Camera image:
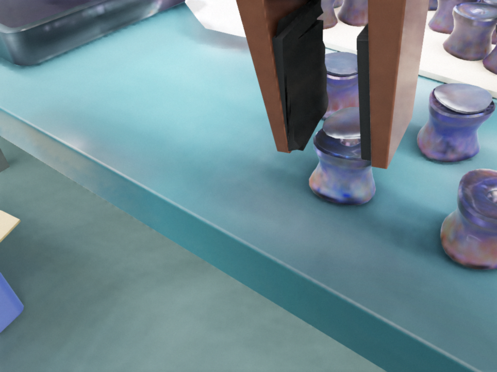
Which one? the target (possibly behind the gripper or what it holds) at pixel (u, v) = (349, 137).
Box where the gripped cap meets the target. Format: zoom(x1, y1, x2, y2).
zoom(280, 100, 420, 240)
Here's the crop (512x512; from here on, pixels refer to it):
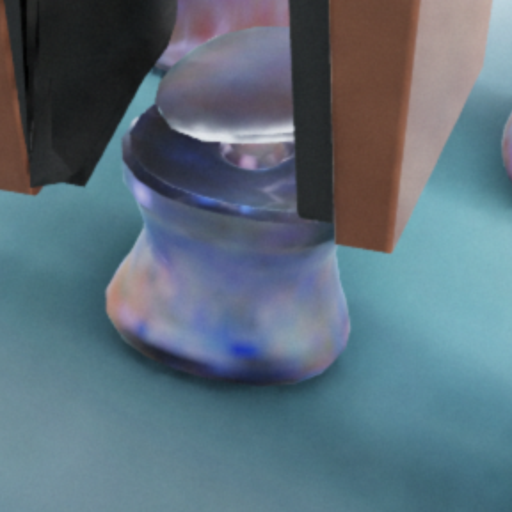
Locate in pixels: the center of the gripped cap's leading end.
(268, 90)
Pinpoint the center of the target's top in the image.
(253, 139)
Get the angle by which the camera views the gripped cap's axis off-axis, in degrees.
61 deg
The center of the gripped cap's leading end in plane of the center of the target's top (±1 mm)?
no
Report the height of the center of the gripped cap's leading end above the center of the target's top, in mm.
5.4 mm
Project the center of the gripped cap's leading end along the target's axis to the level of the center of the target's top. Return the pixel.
(261, 139)
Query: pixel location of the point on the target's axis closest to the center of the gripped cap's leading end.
(260, 90)
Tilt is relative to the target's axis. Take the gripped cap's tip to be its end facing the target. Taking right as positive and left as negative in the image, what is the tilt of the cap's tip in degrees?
8°
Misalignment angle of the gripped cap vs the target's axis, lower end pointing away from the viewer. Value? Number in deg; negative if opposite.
-5
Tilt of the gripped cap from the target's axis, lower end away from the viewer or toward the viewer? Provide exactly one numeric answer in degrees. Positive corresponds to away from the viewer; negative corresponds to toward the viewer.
-5
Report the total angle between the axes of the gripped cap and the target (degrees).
9 deg
